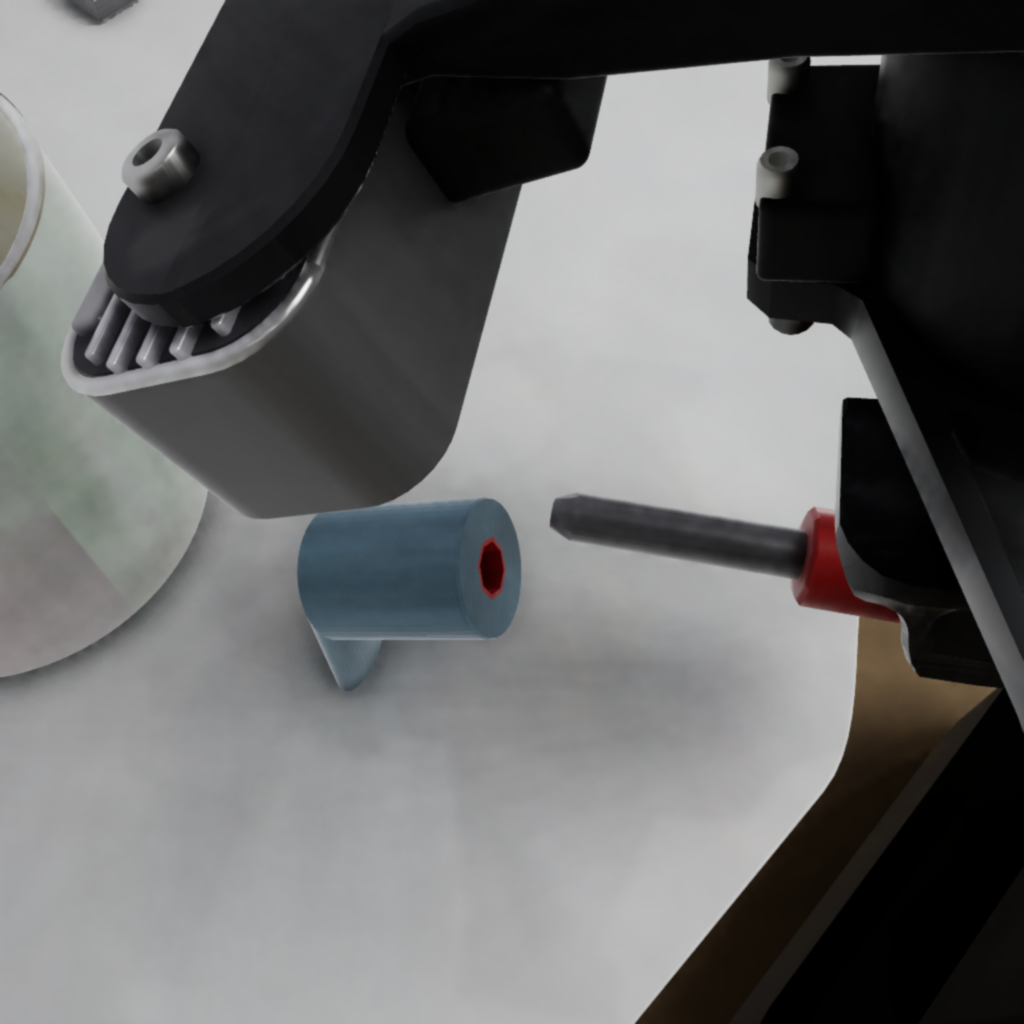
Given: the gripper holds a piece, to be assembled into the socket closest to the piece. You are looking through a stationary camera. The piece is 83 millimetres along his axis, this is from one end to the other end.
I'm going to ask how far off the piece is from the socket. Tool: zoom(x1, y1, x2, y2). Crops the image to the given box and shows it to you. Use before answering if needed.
zoom(370, 360, 710, 700)
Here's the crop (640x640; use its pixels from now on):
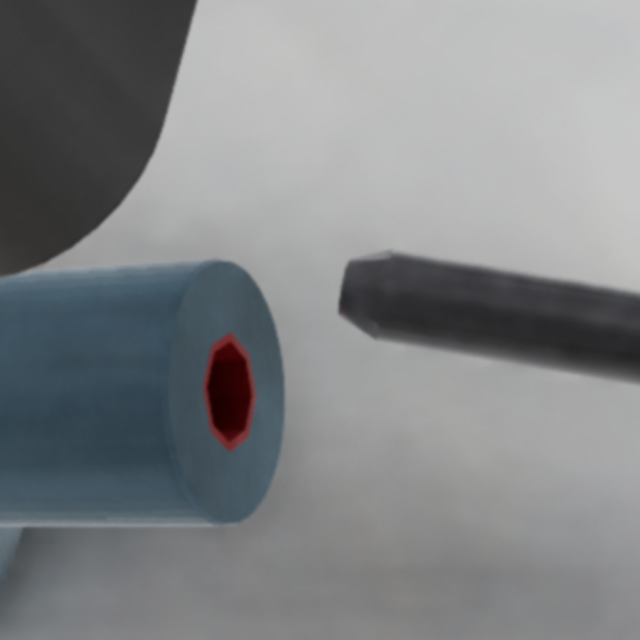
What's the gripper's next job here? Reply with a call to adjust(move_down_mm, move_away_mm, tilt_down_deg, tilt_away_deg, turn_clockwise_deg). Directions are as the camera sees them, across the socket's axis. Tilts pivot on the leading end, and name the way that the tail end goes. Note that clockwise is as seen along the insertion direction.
adjust(9.3, -1.3, -12, -21, 0)
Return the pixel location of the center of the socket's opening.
(229, 391)
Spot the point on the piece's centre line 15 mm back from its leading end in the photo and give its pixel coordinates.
(502, 314)
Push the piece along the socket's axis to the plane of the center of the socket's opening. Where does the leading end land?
(231, 293)
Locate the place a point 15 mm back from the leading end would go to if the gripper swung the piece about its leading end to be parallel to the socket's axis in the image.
(496, 278)
